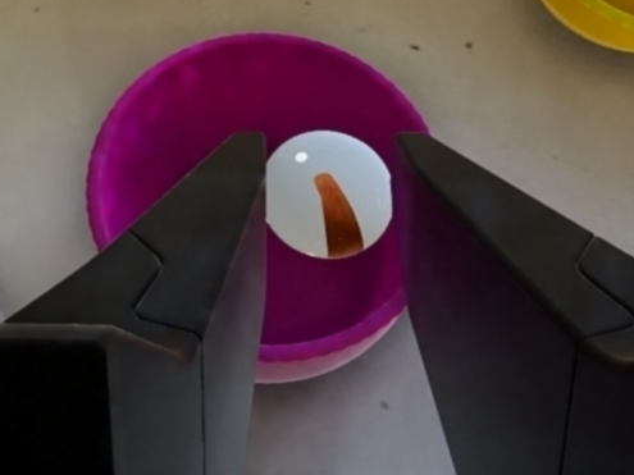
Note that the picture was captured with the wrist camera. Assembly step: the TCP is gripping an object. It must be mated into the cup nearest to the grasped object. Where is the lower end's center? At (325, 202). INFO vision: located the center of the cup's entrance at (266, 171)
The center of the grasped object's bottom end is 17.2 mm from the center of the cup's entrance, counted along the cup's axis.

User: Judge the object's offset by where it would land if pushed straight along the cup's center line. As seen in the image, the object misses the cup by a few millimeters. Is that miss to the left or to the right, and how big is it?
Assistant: To the right, 9.3 mm
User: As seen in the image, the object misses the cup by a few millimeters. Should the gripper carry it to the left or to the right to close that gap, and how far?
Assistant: To the left, 9.3 mm
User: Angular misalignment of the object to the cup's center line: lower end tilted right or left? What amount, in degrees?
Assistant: Right, 2 degrees
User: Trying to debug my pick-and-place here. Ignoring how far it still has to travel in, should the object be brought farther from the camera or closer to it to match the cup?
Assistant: Farther
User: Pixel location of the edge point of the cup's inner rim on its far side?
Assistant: (287, 41)
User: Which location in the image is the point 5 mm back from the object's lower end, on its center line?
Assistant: (327, 184)
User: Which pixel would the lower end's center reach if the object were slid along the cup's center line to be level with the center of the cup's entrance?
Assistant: (314, 255)
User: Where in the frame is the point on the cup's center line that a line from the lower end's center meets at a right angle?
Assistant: (271, 114)
